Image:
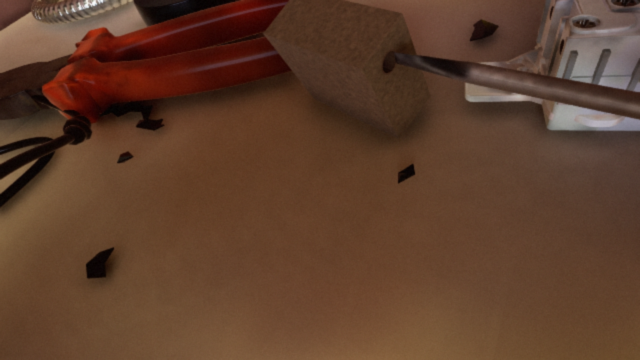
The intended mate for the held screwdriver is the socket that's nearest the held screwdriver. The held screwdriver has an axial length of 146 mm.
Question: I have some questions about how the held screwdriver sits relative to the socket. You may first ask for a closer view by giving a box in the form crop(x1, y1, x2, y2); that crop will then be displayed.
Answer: crop(330, 0, 520, 190)
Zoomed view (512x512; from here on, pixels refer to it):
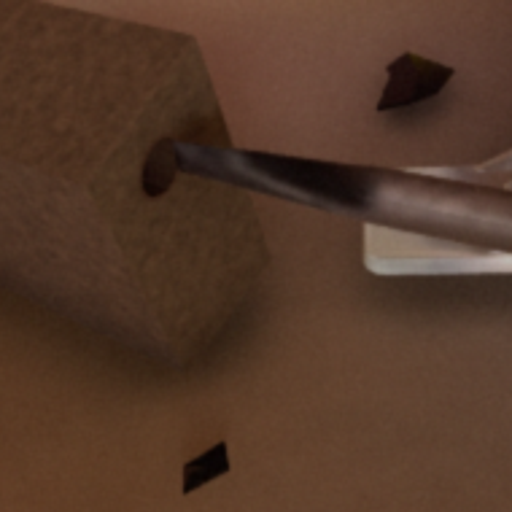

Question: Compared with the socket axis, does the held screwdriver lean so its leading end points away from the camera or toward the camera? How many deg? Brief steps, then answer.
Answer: If it were straight, the held screwdriver would be seen about 56° from end-on
It's seen about 64° from end-on
Its tail end leans 64 - 56 = 8° away from the camera, so its leading end points toward the camera
Answer: toward, 8 deg

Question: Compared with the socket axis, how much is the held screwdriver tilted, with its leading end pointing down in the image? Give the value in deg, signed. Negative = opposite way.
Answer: 5

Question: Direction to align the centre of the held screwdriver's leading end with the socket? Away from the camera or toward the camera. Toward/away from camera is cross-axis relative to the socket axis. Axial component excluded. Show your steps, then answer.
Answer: Leading end at [177, 156], socket at [161, 167]
Gap along the axis ≈ 2.3 mm
Pushed straight in, it lands at [158, 150]
Its miss has a component of 7.9 px toward the camera
Scale that way ≈ 5.71 px/mm
Offset = 7.9 / 5.71 = 1.4 mm
Answer: away
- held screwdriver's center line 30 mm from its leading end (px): [501, 220]
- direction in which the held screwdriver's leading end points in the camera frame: [-0.78, -0.35, 0.52]
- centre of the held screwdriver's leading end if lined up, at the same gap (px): [179, 173]
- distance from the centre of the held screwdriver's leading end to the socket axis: 2.0 mm
